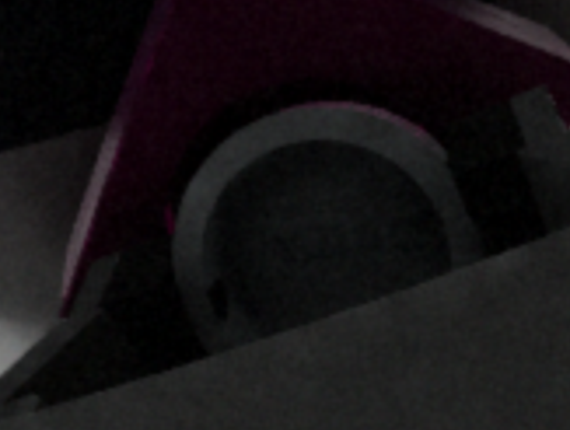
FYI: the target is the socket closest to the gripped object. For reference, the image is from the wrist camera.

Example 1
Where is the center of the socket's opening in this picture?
(308,211)

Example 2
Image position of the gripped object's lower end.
(346,235)

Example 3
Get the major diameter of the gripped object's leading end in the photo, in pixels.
257

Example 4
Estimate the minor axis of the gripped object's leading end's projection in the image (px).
246

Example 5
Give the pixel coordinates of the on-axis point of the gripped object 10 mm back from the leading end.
(335,250)

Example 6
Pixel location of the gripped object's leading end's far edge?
(373,355)

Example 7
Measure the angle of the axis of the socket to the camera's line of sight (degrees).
30.6

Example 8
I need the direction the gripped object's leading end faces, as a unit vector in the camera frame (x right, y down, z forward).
[0.15, -0.05, 0.99]

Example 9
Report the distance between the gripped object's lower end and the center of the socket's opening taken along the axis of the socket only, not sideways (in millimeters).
8

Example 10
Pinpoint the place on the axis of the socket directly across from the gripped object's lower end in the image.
(316,237)

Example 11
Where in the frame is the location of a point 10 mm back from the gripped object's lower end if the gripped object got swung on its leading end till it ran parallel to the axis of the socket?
(359,272)

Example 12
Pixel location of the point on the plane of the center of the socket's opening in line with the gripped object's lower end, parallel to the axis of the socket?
(337,209)

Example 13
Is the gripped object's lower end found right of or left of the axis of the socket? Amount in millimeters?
4 mm right

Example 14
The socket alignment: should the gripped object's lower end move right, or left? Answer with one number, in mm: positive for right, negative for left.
-4

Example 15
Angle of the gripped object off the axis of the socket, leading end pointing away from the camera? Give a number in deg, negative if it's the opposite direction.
23.8

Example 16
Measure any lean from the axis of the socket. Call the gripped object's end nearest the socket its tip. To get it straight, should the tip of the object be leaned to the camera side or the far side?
Lean it 23.8° to the camera side.

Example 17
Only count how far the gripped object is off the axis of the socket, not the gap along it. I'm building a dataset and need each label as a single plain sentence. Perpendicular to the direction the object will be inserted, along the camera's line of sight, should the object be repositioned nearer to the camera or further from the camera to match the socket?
It should be repositioned nearer to the camera.

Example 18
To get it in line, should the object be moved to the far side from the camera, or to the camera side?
To the camera side, 1 mm.

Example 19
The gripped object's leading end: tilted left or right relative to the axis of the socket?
right

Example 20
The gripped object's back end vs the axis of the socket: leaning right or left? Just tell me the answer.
left

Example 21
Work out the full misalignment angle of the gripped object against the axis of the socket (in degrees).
26.9
